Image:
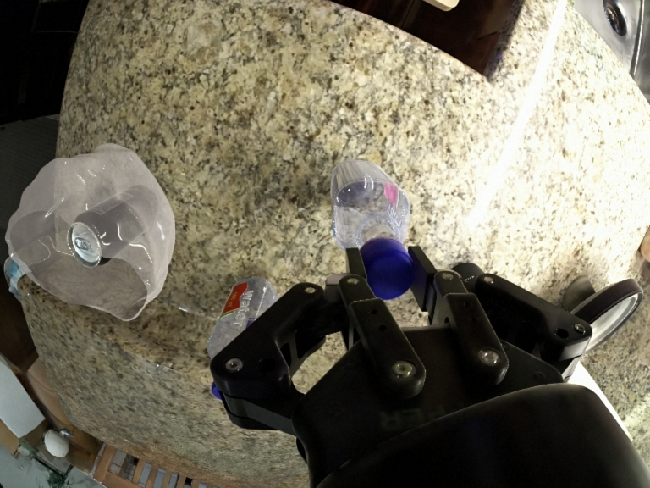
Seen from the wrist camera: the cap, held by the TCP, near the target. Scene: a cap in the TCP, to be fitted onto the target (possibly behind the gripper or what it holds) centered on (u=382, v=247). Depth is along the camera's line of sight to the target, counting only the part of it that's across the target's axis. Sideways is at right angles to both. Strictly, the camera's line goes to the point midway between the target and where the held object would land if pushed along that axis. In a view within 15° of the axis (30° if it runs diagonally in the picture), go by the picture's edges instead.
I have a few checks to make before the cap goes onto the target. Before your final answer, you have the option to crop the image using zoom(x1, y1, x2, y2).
zoom(320, 220, 420, 320)
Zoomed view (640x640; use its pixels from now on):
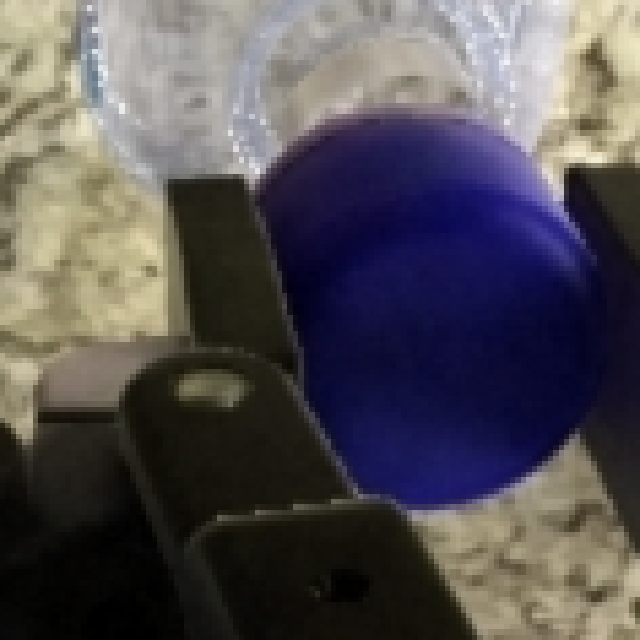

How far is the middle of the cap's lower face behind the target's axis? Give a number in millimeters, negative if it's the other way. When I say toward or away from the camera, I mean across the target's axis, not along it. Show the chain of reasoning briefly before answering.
Leading end at (396,259), target at (401,173)
Gap along the axis ≈ 23.5 mm
Pushed straight on, it lands at (356,151)
Its miss has a component of 36.4 px toward the viewer
Scale that way ≈ 8.68 px/mm
Offset = 36.4 / 8.68 = 4.2 mm
Answer: -4.2

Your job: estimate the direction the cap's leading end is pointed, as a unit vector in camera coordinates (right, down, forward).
[0.00, -0.35, 0.94]
